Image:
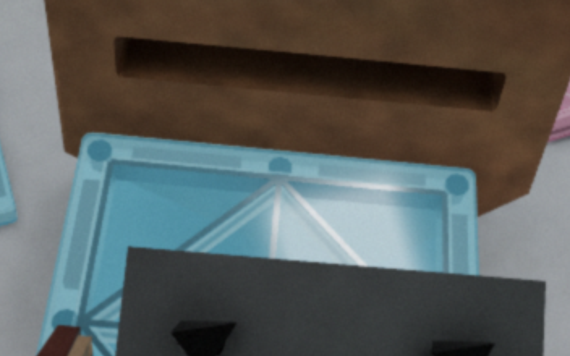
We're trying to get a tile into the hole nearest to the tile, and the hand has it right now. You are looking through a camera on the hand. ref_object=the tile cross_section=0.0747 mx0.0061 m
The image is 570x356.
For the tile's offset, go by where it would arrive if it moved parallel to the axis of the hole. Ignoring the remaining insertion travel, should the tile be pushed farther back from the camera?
No.

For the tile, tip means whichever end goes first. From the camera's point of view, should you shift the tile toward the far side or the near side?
The near side

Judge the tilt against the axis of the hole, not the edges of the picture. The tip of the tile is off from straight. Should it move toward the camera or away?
away

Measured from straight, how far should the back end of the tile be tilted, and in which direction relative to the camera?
13.2°, toward the camera

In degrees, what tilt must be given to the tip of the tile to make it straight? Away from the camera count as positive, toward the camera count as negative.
+13.2°

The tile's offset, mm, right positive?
-4.4 mm

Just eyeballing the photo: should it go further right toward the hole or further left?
It should go further right.

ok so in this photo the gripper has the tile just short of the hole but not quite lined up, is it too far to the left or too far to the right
too far to the left
